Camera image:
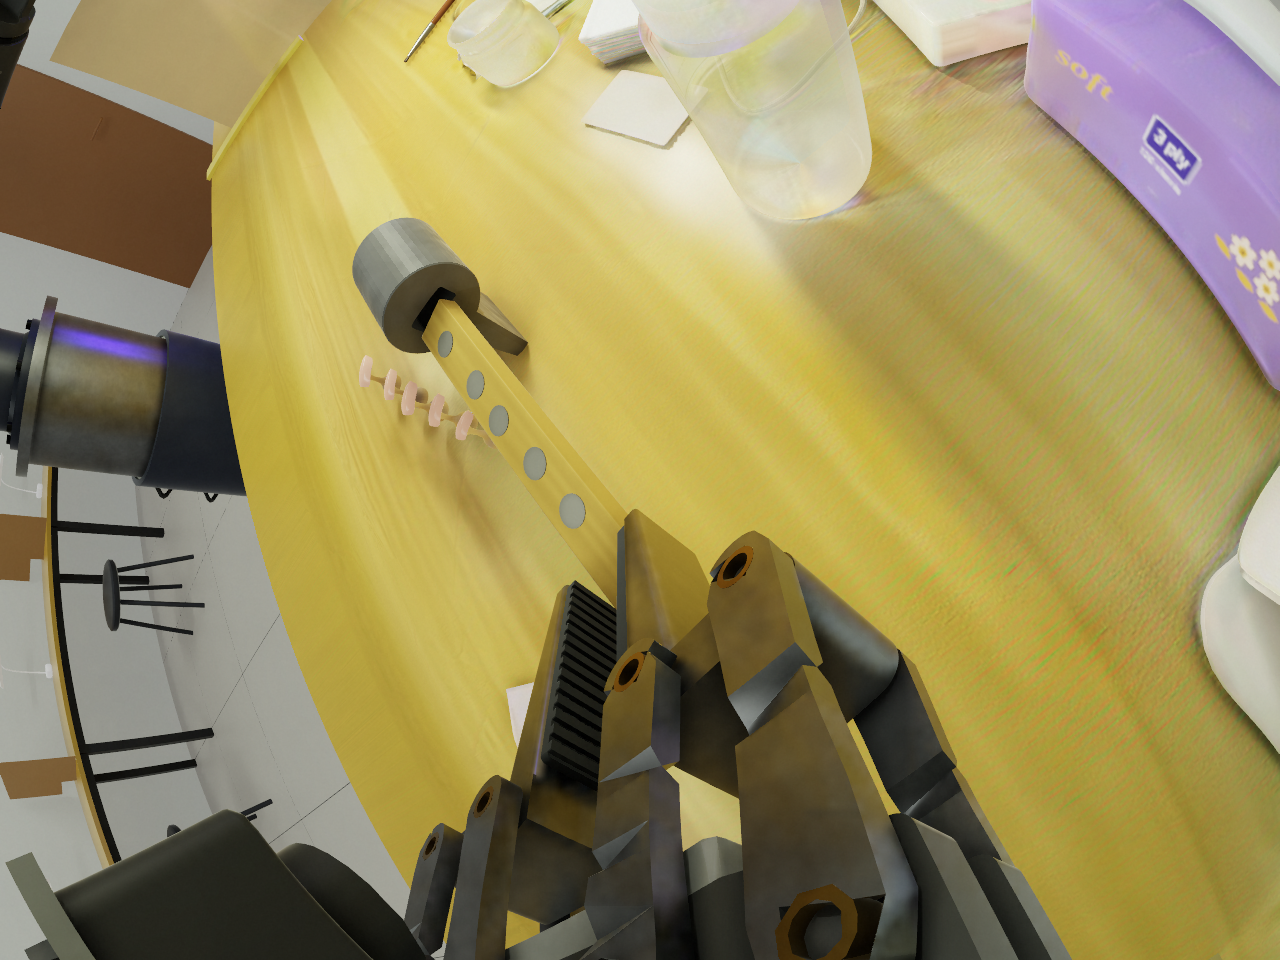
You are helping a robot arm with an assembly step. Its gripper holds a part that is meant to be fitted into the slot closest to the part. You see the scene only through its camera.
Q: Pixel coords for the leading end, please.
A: (437, 319)
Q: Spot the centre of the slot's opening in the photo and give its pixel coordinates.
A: (433, 310)
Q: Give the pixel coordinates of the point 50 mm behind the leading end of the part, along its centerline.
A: (496, 399)
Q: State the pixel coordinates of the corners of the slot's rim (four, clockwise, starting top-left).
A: (439, 285), (456, 294), (427, 333), (409, 326)
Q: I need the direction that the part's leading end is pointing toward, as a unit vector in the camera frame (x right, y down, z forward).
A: [-0.60, -0.69, 0.41]
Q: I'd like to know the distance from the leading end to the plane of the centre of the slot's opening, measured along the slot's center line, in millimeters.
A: 2 mm
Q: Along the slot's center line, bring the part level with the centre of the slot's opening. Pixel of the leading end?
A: (435, 316)
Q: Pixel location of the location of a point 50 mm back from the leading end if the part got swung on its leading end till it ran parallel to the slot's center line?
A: (498, 401)
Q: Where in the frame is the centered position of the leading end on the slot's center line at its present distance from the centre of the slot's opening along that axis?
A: (435, 313)
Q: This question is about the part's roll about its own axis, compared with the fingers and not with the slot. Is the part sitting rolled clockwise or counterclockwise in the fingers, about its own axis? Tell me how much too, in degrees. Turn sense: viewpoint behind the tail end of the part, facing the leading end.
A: Counterclockwise, 14°
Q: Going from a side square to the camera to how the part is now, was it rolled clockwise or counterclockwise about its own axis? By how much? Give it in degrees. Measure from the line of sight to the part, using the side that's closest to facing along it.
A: Counterclockwise, 36°
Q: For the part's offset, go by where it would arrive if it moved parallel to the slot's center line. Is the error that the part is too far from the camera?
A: Yes
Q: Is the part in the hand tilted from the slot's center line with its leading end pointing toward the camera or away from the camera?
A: Away
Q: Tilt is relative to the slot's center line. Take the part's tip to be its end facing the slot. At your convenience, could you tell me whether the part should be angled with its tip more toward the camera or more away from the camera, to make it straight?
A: Toward
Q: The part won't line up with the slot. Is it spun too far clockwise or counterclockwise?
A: It's spun 13° too far counterclockwise.
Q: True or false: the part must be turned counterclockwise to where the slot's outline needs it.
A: False
